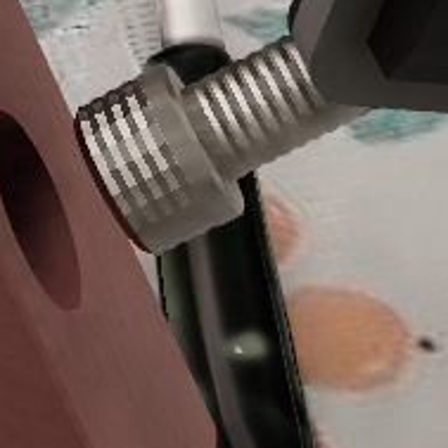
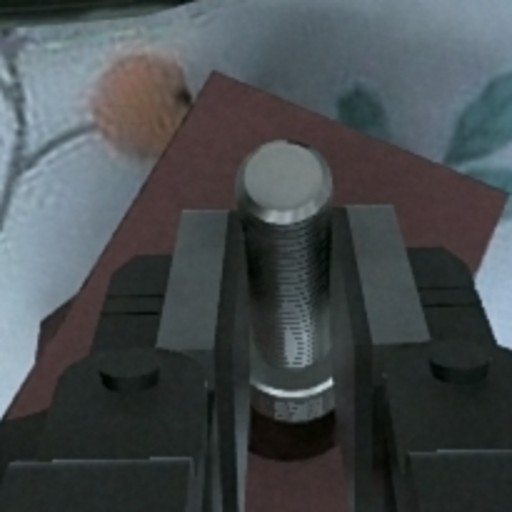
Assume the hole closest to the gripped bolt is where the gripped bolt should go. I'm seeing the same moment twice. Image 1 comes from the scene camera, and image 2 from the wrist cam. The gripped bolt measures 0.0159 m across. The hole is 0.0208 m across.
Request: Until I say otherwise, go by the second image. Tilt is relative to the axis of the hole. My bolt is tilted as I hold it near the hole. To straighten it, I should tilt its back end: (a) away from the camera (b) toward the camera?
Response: a
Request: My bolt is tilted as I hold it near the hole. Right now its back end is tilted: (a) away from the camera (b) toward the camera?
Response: b
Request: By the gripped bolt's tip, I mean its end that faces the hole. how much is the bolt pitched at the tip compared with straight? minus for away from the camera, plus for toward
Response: -5°
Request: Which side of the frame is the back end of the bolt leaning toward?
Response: Left
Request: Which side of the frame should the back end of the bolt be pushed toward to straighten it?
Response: Right
